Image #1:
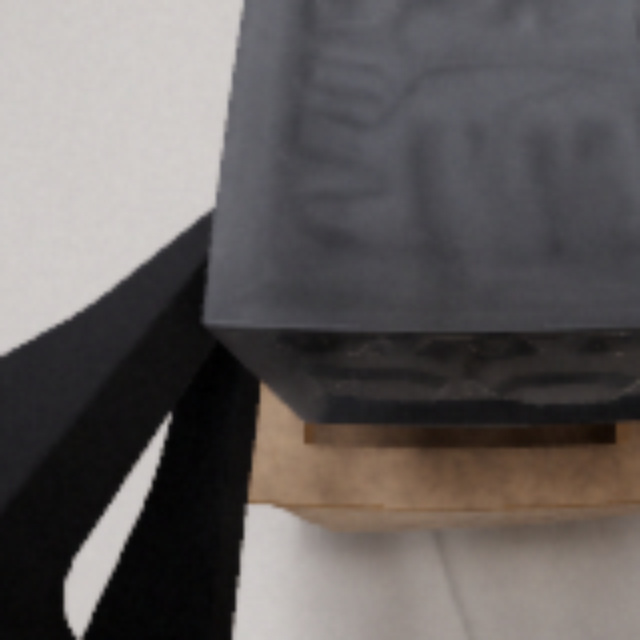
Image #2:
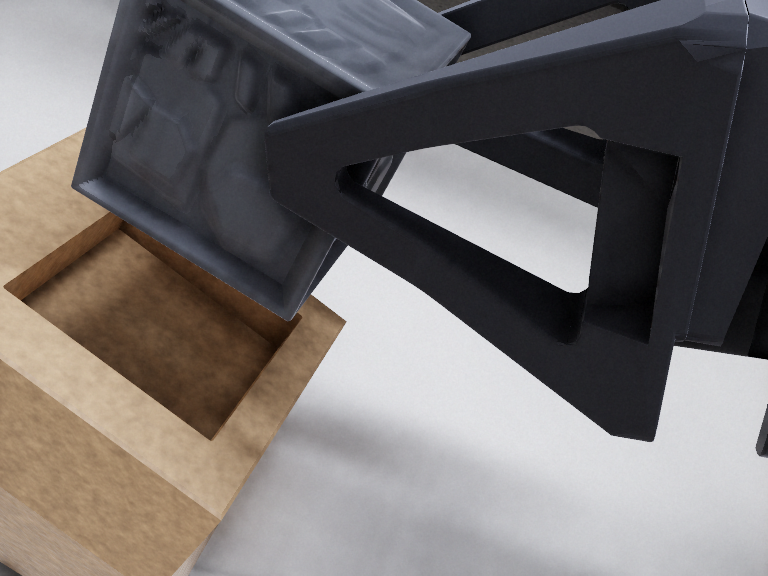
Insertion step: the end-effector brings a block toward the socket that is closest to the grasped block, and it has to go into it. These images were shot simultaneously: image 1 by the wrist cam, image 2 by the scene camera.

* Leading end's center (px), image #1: (490, 251)
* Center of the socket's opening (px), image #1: (466, 292)
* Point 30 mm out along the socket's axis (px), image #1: (471, 260)
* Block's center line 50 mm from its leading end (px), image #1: (485, 94)
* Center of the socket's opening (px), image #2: (171, 303)
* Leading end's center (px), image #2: (237, 202)
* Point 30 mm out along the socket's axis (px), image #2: (224, 222)
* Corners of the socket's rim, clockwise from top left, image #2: (1, 286), (138, 191), (303, 316), (212, 442)
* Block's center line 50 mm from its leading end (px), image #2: (318, 12)
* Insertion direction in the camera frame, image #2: [-0.55, 0.64, 0.53]
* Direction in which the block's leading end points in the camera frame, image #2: [-0.42, 0.69, 0.59]
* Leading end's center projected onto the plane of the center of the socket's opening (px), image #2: (175, 297)
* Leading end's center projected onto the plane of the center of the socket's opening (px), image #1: (480, 290)
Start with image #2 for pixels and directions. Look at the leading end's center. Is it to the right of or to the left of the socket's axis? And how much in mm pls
0 mm
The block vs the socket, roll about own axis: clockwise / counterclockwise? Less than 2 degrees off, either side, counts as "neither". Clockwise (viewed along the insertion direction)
neither
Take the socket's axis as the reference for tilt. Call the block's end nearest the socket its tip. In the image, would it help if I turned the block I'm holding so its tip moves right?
No
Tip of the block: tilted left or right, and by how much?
Right by 8°
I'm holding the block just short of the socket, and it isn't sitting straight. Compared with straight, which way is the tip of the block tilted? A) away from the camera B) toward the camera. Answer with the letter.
A
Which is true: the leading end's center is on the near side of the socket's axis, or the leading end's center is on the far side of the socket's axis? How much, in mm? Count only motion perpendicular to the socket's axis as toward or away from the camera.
Far side, 3 mm
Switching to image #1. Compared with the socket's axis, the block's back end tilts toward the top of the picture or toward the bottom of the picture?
Up
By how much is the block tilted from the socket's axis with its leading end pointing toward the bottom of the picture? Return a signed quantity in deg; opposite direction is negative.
8
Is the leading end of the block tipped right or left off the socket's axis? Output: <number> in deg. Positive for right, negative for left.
4
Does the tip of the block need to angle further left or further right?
Further left
